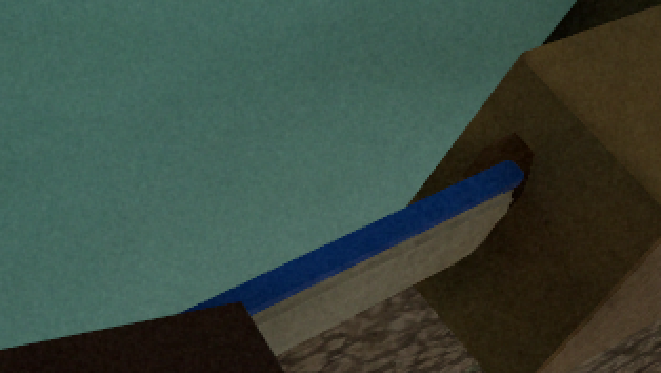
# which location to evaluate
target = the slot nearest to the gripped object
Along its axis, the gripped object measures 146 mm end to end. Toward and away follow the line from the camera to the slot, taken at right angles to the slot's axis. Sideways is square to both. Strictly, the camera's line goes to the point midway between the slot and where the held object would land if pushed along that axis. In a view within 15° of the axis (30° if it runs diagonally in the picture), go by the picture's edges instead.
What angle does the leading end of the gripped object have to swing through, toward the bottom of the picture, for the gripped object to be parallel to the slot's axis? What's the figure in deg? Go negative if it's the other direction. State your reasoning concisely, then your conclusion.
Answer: Leading end at [493, 203]
30 mm back along its center line: [300, 298]
If it were straight, that would be at [294, 291]
The difference has a component of 8.8 px toward the bottom of the picture
At about 11.24 px/mm, that's 8.8 / 11.24 = 0.8 mm
Its back end leans asin(0.8 / 30) = 2° that way, so its leading end points toward the top of the picture
Final answer: 2
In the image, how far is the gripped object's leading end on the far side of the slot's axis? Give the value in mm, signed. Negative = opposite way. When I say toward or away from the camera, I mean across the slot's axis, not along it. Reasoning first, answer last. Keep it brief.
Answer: Leading end at [493, 203], slot at [489, 187]
Gap along the axis ≈ 0.8 mm
Pushed straight in, it lands at [497, 201]
Its miss has a component of 1.7 px nearer to the camera
Scale that way ≈ 7.51 px/mm
Offset = 1.7 / 7.51 = 0.2 mm
Final answer: -0.2
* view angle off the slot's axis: 40 degrees
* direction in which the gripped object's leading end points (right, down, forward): [0.72, -0.21, 0.66]
